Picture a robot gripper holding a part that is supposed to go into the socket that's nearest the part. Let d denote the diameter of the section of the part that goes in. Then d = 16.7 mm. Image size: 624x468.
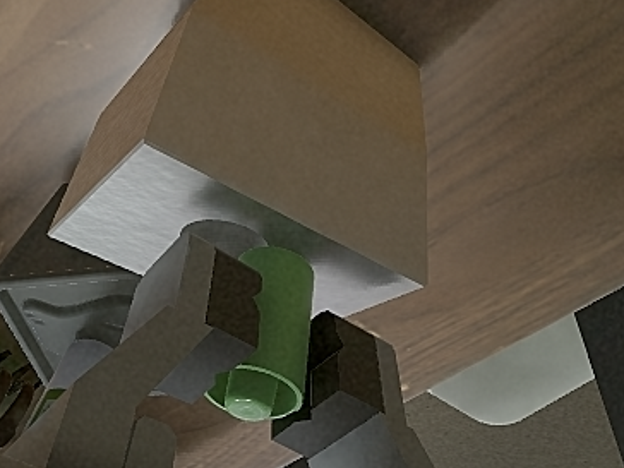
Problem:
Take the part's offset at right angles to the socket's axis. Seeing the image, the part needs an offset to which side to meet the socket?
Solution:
The left

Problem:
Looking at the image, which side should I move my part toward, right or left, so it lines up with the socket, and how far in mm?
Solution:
Left, 10.9 mm

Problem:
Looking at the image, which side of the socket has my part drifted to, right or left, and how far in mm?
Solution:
Right, 10.9 mm

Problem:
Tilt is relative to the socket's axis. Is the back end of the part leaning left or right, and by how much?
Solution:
Left, 2°

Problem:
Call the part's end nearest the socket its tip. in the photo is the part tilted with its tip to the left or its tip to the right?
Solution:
right

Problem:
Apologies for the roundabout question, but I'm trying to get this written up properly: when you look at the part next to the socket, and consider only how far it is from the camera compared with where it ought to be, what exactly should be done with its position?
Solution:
Move it farther from the camera

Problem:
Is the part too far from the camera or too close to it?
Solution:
Too close to the camera, by 2.9 mm.

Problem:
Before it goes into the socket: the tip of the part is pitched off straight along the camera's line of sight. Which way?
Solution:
Away from the lens

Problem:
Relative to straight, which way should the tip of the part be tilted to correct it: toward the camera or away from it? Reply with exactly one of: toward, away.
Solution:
toward
